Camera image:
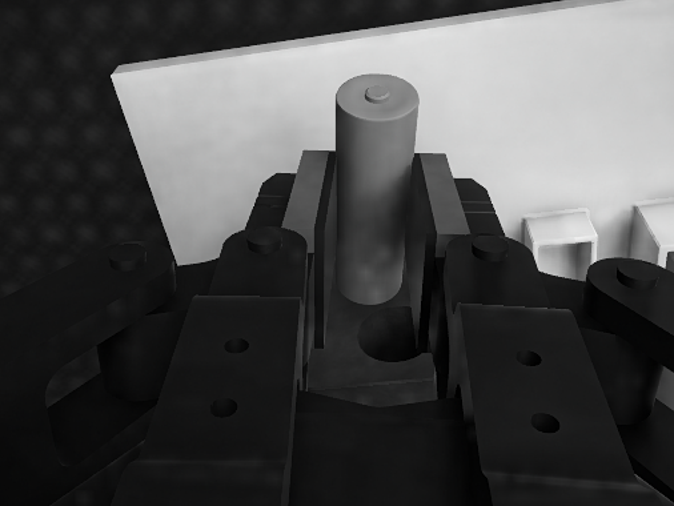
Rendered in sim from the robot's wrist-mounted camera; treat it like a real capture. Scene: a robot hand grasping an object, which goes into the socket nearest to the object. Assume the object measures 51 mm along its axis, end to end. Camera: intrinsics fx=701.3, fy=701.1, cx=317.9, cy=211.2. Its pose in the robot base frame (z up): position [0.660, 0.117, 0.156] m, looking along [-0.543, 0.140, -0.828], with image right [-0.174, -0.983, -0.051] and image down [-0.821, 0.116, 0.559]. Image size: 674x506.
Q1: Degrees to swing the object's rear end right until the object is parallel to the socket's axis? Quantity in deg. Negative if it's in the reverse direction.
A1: -9

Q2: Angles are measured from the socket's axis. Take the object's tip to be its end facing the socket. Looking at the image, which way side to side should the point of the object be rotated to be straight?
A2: Right

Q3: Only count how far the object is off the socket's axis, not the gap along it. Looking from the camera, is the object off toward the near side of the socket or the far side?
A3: Far side

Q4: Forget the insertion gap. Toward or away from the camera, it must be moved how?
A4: Toward the camera

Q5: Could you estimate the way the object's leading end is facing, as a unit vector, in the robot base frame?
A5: [-0.97, 0.16, -0.16]

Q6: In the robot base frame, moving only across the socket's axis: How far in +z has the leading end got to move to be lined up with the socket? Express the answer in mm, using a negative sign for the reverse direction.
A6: 7

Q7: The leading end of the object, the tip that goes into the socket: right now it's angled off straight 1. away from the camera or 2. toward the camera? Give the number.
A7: 1

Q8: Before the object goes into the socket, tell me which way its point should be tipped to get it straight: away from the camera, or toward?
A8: Toward

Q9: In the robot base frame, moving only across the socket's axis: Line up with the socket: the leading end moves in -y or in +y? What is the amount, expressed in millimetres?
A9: -y, 5 mm
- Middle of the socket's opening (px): (395, 332)
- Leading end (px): (368, 280)
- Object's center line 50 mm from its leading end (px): (377, 95)
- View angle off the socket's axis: 46°
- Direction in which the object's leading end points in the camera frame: [0.02, 0.73, 0.68]
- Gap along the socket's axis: 10 mm
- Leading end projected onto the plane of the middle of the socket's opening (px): (374, 313)
